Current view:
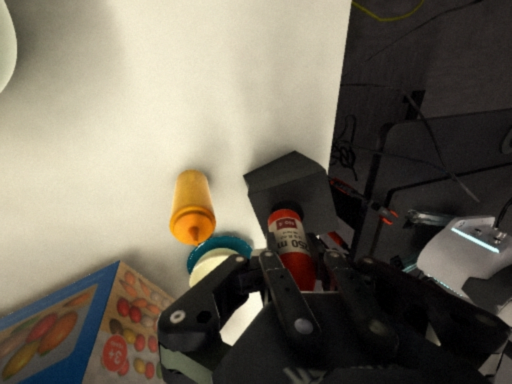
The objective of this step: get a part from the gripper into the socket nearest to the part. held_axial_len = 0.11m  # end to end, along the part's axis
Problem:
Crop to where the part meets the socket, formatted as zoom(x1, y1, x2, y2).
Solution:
zoom(200, 170, 330, 300)
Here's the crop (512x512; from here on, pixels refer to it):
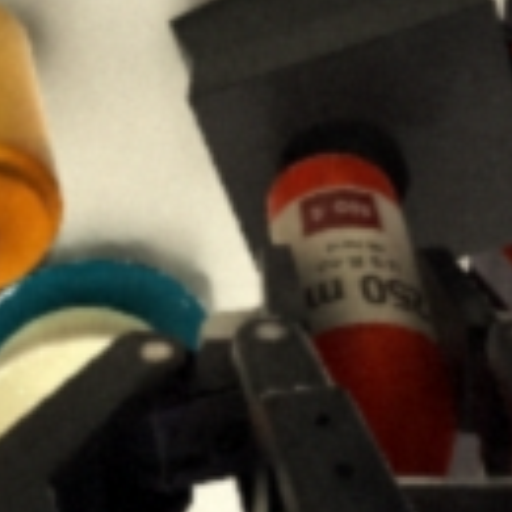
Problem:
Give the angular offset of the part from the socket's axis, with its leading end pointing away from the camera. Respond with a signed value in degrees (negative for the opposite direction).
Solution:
-12
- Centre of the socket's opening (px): (341, 180)
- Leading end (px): (328, 197)
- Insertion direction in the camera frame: [0.03, -0.38, 0.93]
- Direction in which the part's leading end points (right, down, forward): [-0.02, -0.55, 0.84]
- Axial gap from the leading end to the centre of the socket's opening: 8.4 mm
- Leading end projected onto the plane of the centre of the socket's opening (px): (325, 181)
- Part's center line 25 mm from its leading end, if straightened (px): (339, 253)
